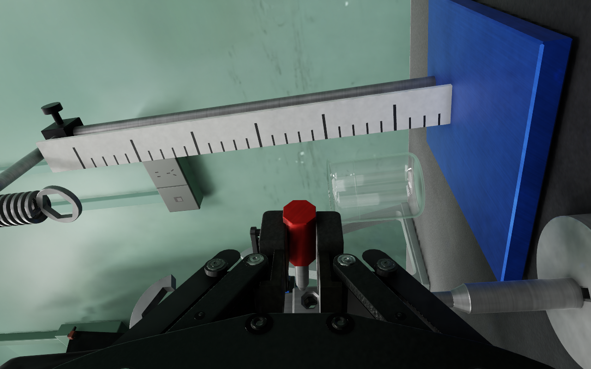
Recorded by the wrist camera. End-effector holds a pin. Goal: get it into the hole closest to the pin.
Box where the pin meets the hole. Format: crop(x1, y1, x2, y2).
crop(240, 240, 340, 340)
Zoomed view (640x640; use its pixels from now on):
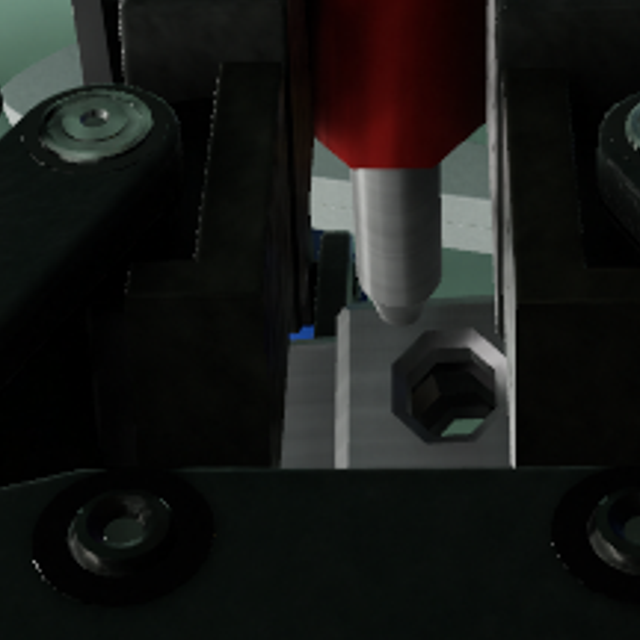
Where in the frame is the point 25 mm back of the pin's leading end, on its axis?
[390, 56]
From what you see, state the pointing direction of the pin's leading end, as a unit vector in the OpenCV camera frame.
[0.03, 0.72, 0.69]
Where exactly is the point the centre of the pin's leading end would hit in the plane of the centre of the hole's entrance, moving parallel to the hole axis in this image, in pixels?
[408, 330]
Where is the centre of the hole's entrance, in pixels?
[449, 385]
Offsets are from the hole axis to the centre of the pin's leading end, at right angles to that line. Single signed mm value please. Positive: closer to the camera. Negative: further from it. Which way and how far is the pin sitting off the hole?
-4
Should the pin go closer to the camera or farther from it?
Closer
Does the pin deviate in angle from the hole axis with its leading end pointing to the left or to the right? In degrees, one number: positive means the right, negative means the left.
-9
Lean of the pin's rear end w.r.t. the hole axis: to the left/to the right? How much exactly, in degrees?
Right, 9 degrees
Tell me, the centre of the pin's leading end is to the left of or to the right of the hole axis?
Left
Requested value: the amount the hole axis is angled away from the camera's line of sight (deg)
23 degrees
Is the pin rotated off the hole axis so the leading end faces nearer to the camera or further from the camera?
Nearer
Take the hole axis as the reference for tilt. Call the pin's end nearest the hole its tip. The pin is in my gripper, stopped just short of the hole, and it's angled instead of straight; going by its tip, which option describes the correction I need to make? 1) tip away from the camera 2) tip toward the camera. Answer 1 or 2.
1
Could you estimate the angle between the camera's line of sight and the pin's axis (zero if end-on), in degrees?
31 degrees
